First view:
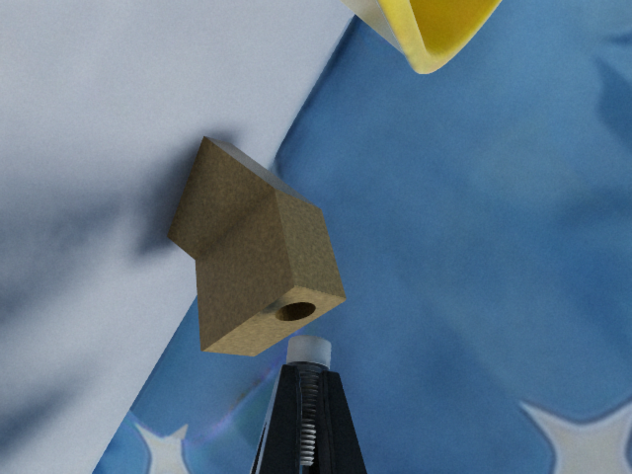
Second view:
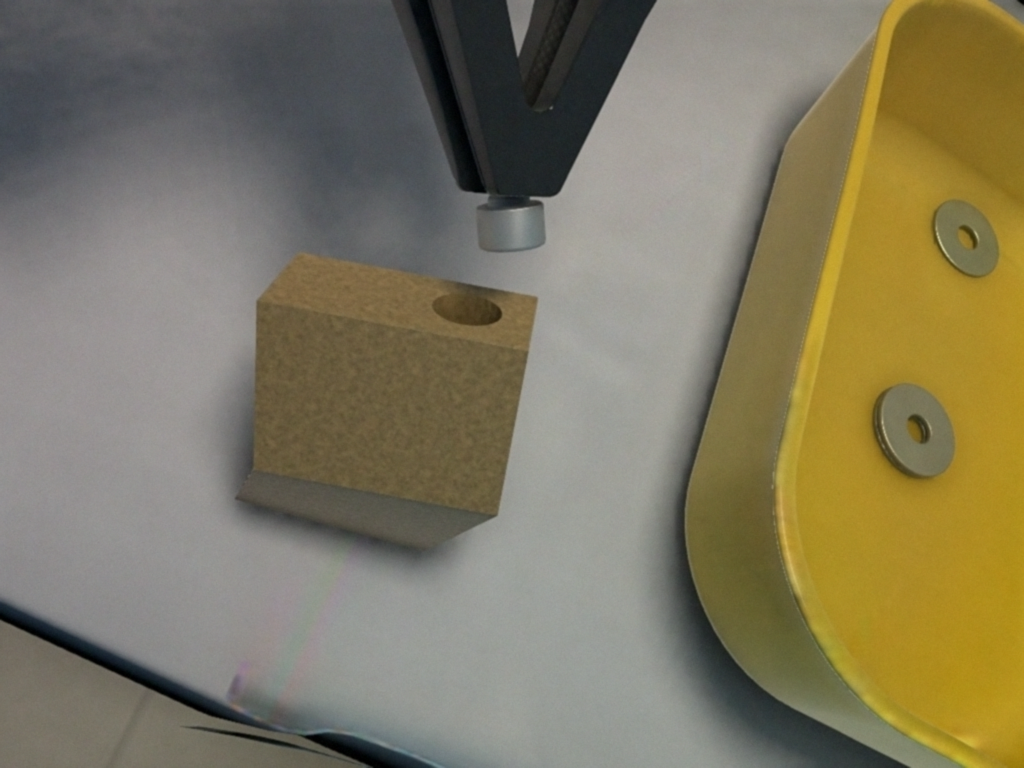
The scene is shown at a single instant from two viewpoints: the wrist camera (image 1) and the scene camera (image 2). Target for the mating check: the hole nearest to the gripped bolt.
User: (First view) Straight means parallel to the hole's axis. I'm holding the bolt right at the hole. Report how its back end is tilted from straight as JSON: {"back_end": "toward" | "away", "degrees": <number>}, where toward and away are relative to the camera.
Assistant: {"back_end": "away", "degrees": 2.7}
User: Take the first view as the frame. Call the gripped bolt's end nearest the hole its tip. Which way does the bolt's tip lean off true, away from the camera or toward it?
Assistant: Toward
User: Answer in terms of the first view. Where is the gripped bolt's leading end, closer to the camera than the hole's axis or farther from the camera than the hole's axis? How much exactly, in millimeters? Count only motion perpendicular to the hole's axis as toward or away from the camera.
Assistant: Closer, 6.7 mm
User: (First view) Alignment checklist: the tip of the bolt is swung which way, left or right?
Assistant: right
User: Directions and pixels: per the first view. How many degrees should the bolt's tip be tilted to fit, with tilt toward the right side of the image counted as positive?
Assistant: -17.3°
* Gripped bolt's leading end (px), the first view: (310, 341)
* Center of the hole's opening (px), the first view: (295, 311)
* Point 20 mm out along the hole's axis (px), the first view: (307, 371)
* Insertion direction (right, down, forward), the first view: [-0.21, -0.81, 0.55]
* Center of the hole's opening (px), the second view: (467, 309)
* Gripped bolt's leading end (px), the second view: (512, 246)
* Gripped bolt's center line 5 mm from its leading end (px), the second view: (510, 220)
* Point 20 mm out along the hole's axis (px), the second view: (481, 212)
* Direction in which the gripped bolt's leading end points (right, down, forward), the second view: [0.08, 0.94, 0.32]
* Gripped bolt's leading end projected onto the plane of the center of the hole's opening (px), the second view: (502, 308)
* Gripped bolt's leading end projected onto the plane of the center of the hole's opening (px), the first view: (301, 301)
